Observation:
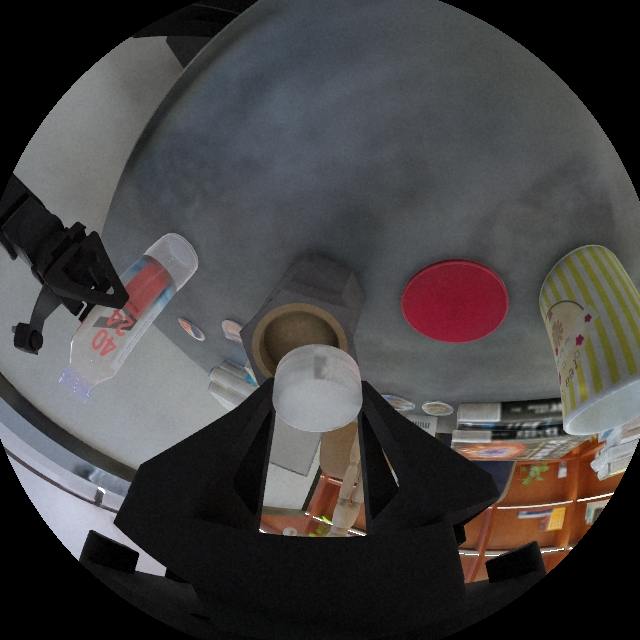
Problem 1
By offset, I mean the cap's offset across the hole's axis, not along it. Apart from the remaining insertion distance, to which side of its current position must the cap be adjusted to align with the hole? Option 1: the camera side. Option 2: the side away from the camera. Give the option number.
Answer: 1

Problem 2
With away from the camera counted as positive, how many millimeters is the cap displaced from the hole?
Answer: 6 mm

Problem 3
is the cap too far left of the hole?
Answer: no

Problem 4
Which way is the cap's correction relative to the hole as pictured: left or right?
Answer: Left

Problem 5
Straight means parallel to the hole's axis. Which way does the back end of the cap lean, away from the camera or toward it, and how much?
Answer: Away from the camera, 11 degrees.

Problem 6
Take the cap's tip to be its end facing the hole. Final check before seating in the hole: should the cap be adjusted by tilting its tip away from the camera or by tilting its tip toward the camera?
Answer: It should be adjusted by tilting its tip 11° away from the camera.
